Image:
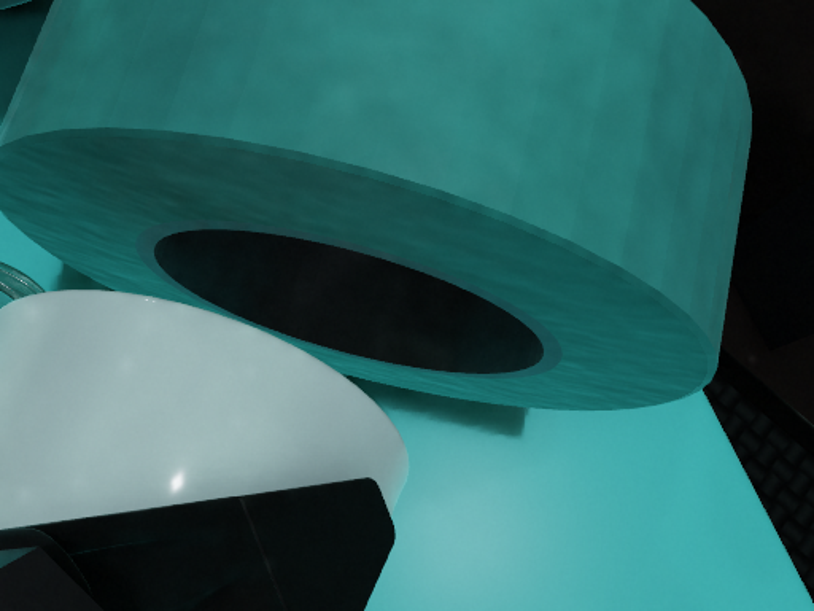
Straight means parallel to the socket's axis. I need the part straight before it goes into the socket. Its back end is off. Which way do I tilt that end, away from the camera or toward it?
Away from the camera.
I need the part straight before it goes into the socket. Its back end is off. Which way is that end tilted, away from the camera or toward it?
Toward the camera.
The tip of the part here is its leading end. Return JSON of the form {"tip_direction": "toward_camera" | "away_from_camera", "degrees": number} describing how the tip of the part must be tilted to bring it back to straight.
{"tip_direction": "toward_camera", "degrees": 19}
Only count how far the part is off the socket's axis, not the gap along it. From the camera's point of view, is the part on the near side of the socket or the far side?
The near side.
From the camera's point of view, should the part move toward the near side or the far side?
Toward the far side.
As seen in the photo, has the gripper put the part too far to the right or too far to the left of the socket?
It has put it too far to the left.
